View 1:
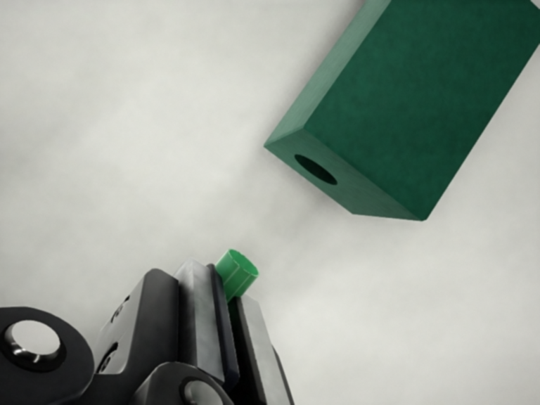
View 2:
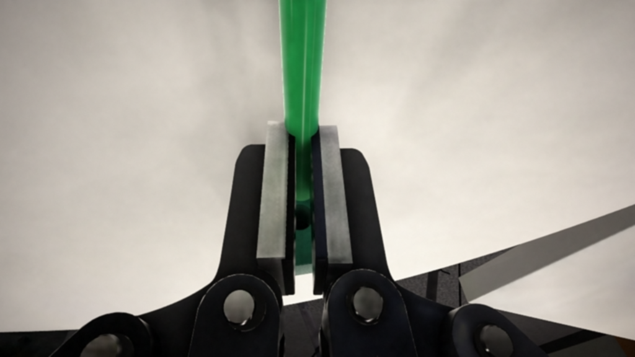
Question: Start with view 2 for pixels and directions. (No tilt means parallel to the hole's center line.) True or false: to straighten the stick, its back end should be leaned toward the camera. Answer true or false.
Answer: true
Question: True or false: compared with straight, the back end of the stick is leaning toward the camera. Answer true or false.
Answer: false
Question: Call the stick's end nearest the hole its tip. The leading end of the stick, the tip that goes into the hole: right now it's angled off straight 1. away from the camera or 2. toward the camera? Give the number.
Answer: 2
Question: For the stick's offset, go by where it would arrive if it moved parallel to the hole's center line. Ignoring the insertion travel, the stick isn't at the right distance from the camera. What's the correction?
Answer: Bring it closer to the camera.
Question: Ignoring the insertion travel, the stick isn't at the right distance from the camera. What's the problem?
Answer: It's too far from the camera.
